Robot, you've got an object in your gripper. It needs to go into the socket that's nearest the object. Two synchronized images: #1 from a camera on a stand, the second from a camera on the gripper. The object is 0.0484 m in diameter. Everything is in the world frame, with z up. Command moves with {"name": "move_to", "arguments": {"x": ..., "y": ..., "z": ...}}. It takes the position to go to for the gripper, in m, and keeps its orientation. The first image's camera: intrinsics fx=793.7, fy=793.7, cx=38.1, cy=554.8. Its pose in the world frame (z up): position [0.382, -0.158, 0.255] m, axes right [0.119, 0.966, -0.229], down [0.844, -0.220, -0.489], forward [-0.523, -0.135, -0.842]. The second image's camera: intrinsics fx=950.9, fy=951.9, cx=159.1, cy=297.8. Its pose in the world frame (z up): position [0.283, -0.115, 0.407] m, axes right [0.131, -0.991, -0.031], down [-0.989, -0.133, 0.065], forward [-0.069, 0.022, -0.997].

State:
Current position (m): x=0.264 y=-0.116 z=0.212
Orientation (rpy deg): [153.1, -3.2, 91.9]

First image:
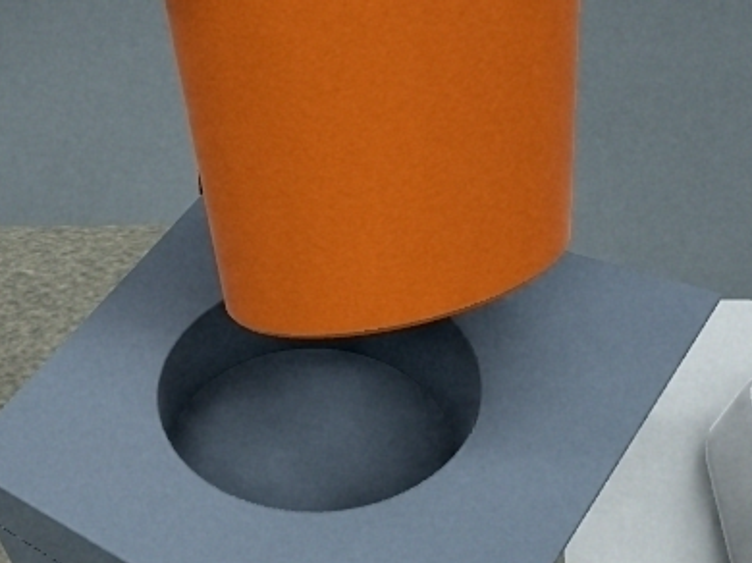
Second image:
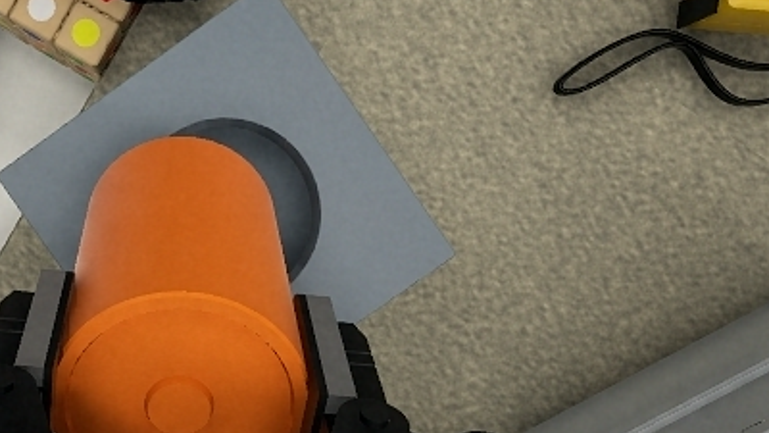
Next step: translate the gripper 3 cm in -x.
{"name": "move_to", "arguments": {"x": 0.234, "y": -0.116, "z": 0.212}}
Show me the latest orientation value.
[153.1, -3.2, 91.9]
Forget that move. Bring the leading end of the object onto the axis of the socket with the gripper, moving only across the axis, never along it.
{"name": "move_to", "arguments": {"x": 0.269, "y": -0.127, "z": 0.212}}
